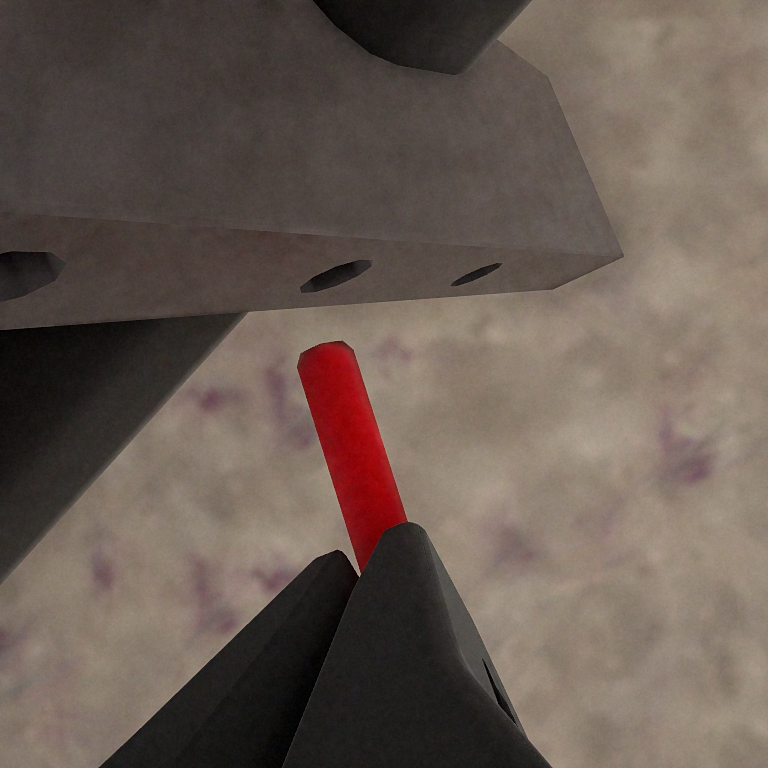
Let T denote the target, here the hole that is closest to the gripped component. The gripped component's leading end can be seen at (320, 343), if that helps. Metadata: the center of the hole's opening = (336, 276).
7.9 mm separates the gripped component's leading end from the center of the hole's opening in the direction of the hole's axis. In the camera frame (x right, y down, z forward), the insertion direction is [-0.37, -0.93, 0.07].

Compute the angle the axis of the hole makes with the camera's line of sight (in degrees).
77°

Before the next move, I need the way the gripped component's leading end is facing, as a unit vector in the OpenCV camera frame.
[-0.30, -0.95, 0.07]

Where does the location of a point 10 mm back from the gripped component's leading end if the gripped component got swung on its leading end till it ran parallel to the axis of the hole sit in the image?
(355, 434)

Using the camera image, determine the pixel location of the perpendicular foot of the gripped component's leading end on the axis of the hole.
(361, 340)

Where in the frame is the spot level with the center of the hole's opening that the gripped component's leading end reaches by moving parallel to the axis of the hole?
(292, 272)

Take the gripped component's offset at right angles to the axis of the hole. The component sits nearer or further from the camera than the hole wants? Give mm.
Nearer, 8.9 mm.

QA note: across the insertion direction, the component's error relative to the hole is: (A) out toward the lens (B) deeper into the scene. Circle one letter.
A

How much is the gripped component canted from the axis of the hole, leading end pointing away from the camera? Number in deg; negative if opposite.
0

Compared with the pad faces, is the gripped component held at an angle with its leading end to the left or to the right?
right

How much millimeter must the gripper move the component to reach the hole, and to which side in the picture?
4.3 mm to the right

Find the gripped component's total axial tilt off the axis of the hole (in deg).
4°
